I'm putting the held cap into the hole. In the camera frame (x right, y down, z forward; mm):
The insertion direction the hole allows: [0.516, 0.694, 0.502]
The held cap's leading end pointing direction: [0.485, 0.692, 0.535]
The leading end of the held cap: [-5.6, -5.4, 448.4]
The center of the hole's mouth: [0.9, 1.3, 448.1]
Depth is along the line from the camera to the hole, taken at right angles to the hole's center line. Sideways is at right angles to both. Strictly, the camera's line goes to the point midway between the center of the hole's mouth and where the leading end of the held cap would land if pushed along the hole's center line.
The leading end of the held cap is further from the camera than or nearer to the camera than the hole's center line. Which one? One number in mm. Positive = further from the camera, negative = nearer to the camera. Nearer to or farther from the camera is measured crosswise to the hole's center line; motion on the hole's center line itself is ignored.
4.9
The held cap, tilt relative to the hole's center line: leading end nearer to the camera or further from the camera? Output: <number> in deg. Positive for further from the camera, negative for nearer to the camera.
2
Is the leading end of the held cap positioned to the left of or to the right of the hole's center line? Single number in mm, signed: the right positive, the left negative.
-1.2
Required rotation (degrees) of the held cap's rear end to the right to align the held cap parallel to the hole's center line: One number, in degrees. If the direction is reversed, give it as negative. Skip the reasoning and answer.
-1
